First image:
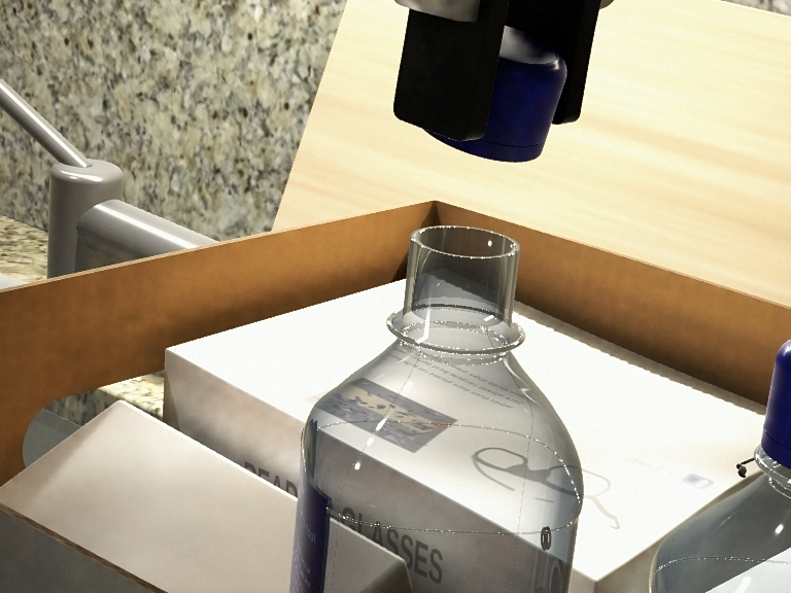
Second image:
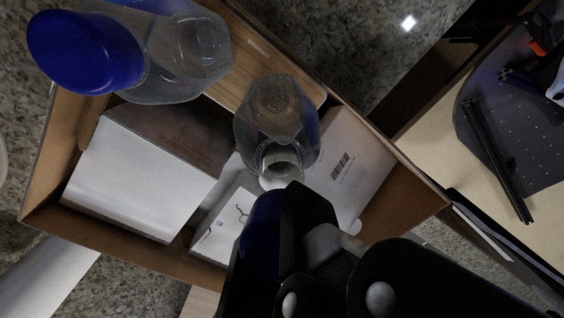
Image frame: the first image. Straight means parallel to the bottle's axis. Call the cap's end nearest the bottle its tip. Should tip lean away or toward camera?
toward
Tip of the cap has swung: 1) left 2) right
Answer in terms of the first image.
1
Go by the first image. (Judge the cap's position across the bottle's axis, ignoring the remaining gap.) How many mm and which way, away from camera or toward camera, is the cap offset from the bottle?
4.0 mm away from the camera.
